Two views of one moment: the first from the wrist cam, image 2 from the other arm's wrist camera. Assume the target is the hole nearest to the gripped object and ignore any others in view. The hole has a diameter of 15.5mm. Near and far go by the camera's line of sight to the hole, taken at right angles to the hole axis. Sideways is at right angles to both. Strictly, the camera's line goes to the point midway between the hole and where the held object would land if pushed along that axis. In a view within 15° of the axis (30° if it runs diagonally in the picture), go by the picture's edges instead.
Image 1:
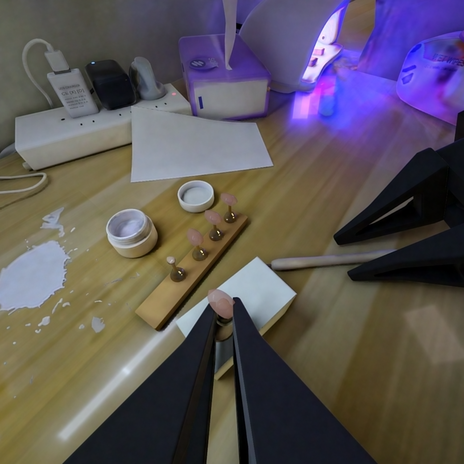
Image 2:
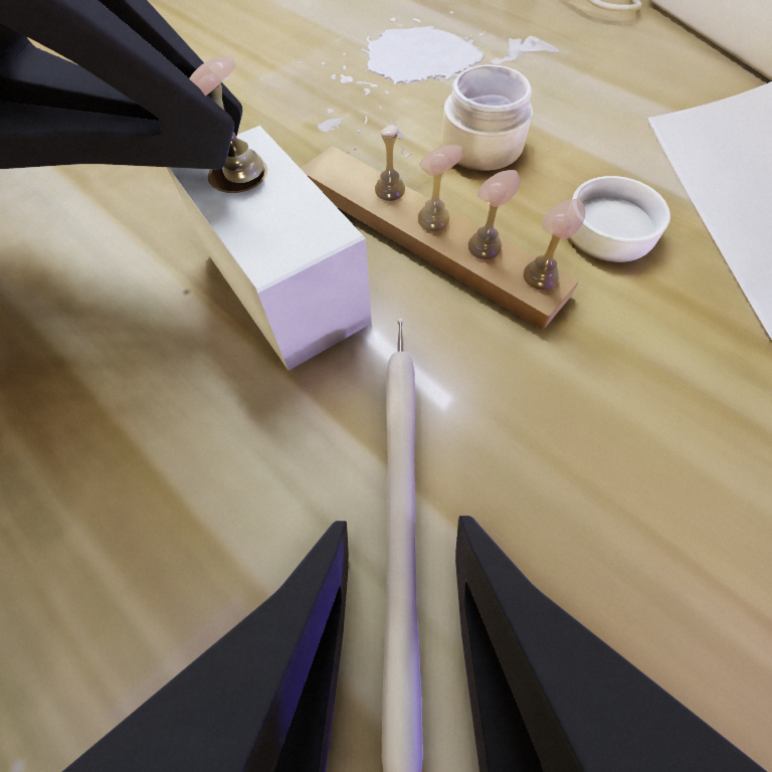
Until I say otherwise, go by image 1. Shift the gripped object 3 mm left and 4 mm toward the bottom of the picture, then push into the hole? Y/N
No. Tilt the gripped object's tail end 5° toward the top of the picture, pivoting on its lower end. Then make that move, and push it straight in.
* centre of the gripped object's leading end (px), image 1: [225, 314]
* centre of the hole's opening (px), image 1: [219, 323]
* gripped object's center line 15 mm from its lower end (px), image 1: [224, 308]
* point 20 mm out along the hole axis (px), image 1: [217, 312]
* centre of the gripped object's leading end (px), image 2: [244, 170]
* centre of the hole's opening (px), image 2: [237, 172]
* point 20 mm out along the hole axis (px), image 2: [214, 102]
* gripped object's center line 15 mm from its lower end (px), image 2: [222, 117]
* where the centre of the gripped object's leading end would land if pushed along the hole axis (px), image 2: [247, 180]
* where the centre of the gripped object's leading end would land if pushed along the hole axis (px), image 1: [225, 316]
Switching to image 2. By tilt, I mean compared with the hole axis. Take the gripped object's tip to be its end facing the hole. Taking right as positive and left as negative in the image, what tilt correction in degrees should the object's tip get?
-5°
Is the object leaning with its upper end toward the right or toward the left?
Its upper end is leaning toward the left.
